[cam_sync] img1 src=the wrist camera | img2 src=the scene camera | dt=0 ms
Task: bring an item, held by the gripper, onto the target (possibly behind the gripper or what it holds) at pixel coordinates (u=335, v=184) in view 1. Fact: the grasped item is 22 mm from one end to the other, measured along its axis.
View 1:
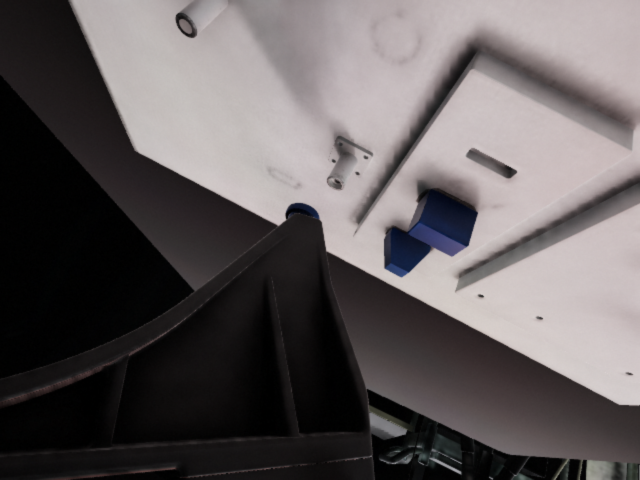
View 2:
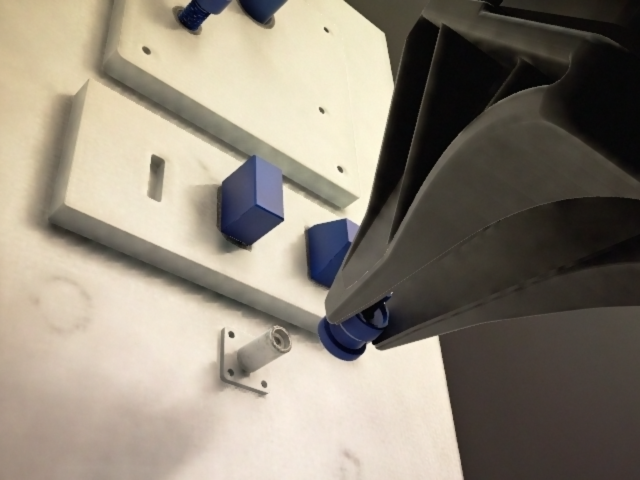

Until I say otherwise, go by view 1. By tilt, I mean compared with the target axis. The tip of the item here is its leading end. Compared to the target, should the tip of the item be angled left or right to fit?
Right.
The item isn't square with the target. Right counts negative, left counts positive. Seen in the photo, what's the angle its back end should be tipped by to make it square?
7°
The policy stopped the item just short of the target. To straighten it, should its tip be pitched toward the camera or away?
Its tip should be pitched toward the camera.
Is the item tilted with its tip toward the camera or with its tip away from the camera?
It's tilted 10° with its tip away from the camera.
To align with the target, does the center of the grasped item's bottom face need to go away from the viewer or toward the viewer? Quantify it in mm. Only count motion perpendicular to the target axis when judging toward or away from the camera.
toward, 6 mm
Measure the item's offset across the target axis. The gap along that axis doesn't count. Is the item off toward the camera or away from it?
away
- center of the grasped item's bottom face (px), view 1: (303,214)
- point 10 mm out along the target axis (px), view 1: (325,201)
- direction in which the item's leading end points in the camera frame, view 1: [0.26, -0.77, 0.58]
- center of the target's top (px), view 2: (281,338)
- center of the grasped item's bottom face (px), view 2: (338,339)
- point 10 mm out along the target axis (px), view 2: (305,324)
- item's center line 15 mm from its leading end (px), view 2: (370,307)
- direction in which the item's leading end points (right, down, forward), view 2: [-0.54, 0.63, 0.56]
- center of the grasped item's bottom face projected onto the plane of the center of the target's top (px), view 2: (297,363)
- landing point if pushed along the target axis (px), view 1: (320,185)
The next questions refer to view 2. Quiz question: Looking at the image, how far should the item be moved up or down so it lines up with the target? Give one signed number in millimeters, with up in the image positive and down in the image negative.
+8 mm
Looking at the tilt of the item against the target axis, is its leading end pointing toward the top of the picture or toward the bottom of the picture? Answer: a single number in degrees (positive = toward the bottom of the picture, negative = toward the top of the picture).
12
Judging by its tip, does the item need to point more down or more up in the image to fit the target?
up
